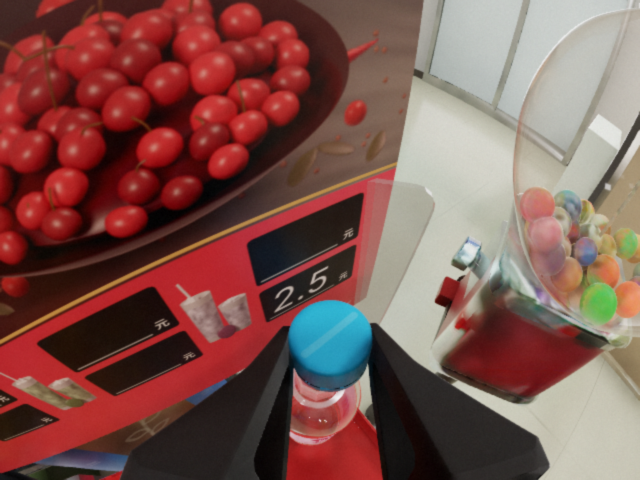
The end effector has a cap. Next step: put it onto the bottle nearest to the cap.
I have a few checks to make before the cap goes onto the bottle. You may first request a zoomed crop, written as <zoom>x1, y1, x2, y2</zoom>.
<zoom>290, 290, 410, 410</zoom>
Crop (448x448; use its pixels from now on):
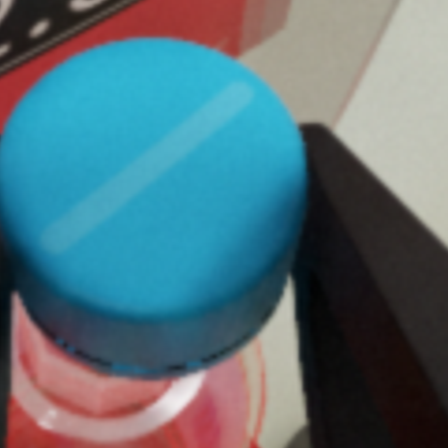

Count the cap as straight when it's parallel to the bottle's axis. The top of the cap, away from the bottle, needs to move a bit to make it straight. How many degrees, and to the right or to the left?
5° to the right

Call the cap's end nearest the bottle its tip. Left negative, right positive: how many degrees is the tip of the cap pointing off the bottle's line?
5°

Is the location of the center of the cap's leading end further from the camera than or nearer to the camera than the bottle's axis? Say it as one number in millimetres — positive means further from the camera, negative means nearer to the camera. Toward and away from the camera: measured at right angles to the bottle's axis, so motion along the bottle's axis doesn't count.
-2.4

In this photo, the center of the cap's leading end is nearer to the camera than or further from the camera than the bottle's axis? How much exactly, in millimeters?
Nearer, 2.4 mm

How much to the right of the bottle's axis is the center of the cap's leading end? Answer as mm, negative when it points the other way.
3.2

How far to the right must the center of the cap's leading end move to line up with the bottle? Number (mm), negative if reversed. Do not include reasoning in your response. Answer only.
-3.2

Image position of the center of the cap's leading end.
(150, 246)

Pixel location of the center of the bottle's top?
(110, 301)

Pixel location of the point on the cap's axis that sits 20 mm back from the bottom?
(150, 167)

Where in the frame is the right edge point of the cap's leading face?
(290, 268)

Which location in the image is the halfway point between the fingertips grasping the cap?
(149, 177)

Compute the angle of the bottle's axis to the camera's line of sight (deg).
16°

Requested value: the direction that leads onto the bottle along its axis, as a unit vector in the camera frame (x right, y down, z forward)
[-0.05, 0.65, 0.76]

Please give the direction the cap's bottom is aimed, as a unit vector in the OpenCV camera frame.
[0.03, 0.68, 0.74]

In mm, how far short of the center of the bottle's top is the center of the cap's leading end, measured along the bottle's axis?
31.9 mm

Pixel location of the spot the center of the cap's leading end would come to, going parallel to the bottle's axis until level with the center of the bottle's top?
(130, 323)

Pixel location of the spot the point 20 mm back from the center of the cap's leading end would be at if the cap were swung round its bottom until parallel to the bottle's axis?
(168, 174)

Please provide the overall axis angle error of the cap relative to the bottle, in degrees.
5°
